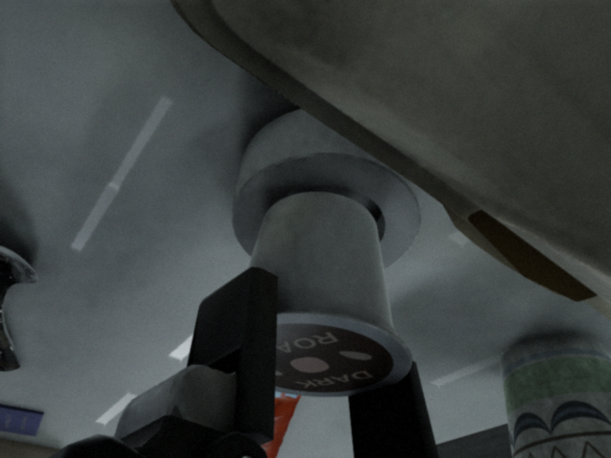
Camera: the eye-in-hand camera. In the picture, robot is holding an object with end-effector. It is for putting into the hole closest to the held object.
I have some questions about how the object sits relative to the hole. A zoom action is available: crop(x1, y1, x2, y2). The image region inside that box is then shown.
crop(170, 120, 500, 450)
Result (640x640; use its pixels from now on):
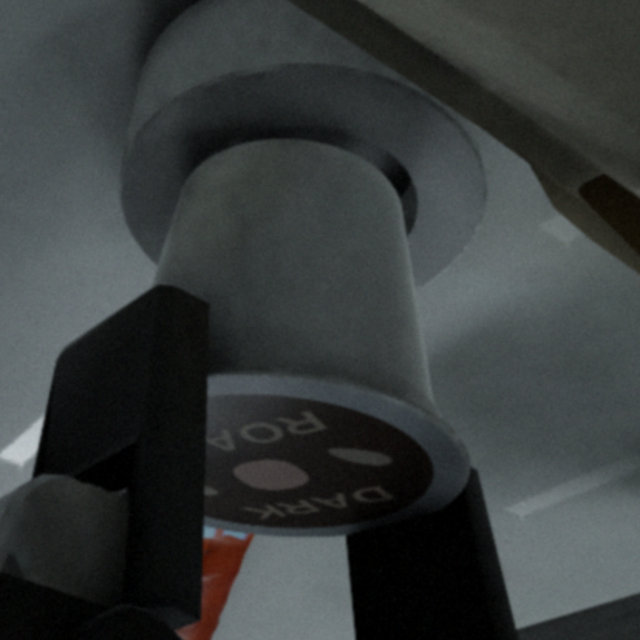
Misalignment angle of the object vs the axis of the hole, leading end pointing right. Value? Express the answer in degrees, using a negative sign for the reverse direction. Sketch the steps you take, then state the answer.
Leading end at (289,215)
30 mm back along its center line: (278,375)
If it were straight, that would be at (286,371)
The difference has a component of 7.7 px left
At about 6.99 px/mm, that's 7.7 / 6.99 = 1.1 mm
Its tail end leans asin(1.1 / 30) = 2° that way, so its leading end points right
Answer: 2
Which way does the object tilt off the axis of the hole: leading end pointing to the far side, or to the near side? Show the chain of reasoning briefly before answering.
If it were straight, the object would be seen about 48° from end-on
It's seen about 50° from end-on
Its tail end leans 50 - 48 = 2° to the far side, so its leading end points to the near side
Answer: Near side
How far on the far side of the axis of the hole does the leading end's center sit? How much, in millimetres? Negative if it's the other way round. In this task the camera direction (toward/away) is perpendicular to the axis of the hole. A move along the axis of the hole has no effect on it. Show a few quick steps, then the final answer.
Leading end at (289,215), hole at (300,211)
Gap along the axis ≈ 4.0 mm
Pushed straight in, it lands at (290,198)
Its miss has a component of 13.1 px to the near side
Scale that way ≈ 3.98 px/mm
Offset = 13.1 / 3.98 = 3.3 mm
Answer: -3.3
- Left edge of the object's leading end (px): (179,210)
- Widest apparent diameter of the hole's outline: 232 px
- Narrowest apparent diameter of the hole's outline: 156 px
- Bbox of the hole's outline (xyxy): [185, 125, 417, 281]
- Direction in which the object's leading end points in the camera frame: [0.07, -0.76, 0.64]
